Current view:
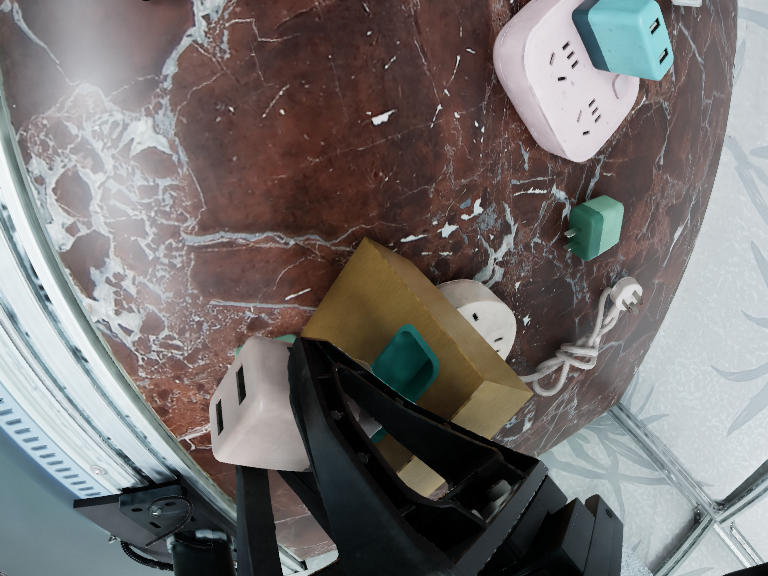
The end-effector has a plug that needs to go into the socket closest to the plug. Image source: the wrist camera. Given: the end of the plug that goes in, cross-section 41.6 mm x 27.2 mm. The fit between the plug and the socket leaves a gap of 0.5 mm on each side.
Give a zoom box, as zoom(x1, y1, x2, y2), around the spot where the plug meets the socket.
zoom(190, 196, 570, 576)
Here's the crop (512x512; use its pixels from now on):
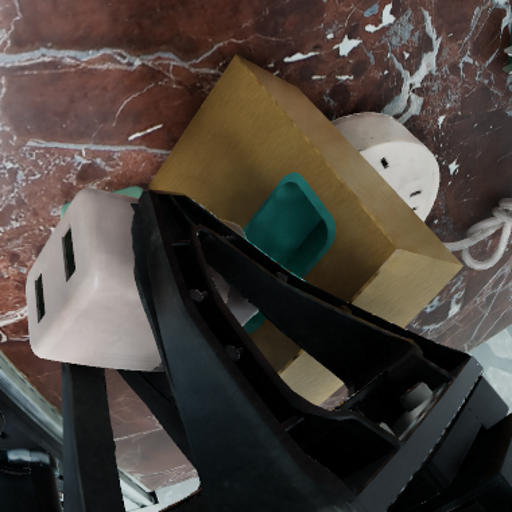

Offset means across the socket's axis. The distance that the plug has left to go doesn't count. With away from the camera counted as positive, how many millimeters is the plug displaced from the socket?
-4.3 mm

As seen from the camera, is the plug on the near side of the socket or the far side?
near

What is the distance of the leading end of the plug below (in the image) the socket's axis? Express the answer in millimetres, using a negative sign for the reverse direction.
16.0

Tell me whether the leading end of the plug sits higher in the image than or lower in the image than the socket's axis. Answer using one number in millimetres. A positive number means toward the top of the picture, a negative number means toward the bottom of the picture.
-16.0

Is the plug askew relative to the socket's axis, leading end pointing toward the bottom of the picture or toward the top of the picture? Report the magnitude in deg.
up, 1°

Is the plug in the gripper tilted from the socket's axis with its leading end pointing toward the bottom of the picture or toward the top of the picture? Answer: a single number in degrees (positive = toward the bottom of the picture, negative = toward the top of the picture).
-1

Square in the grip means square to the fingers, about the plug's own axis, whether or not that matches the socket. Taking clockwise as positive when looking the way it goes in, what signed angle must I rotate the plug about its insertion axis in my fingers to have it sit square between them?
-2°

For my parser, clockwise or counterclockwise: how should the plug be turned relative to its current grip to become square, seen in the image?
counterclockwise

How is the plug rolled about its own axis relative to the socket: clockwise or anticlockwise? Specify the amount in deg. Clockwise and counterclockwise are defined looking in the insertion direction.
clockwise, 7°

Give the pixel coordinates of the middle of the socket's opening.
[269, 253]

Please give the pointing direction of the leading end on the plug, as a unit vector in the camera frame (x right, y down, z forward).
[0.72, 0.32, 0.62]

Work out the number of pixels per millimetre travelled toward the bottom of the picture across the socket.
3.2

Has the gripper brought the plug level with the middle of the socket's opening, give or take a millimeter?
no

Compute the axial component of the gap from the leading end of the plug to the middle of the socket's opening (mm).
5.4 mm

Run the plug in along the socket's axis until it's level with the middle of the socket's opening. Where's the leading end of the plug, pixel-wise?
[269, 307]

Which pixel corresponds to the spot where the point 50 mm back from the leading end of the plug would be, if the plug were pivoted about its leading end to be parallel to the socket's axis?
[96, 278]
